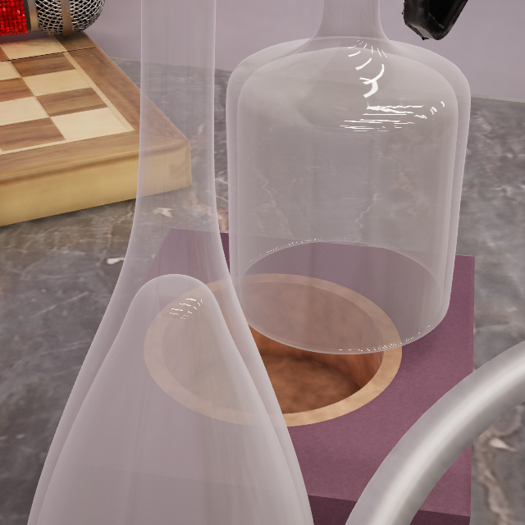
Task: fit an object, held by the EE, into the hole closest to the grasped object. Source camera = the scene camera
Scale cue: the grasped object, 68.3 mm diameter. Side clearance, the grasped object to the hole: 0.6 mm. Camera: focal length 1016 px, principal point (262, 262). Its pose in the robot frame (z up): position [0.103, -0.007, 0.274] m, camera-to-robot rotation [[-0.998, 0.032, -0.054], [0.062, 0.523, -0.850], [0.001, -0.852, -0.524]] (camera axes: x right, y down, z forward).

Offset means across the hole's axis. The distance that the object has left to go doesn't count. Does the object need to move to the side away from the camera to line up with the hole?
No

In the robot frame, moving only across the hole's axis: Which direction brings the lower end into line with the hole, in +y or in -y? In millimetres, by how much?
+y, 6.4 mm

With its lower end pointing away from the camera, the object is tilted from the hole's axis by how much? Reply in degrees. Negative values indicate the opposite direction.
-1

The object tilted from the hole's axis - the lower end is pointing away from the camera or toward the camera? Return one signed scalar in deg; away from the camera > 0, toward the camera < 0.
-1

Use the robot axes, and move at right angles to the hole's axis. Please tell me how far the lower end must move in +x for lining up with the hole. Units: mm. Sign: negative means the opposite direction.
21.3

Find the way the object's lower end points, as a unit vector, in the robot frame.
[0.00, 0.02, -1.00]

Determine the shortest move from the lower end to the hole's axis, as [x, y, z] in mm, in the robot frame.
[21.3, 6.4, 0.0]

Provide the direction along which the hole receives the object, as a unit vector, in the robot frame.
[0.00, 0.00, -1.00]
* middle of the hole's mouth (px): (272, 341)
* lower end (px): (339, 292)
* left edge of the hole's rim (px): (162, 338)
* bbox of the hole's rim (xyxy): [161, 282, 383, 414]
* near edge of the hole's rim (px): (267, 414)
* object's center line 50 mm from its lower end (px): (345, 144)
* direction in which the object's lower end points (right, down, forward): [0.00, 0.86, 0.51]

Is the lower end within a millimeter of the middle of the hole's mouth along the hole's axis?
no
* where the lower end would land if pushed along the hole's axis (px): (337, 327)
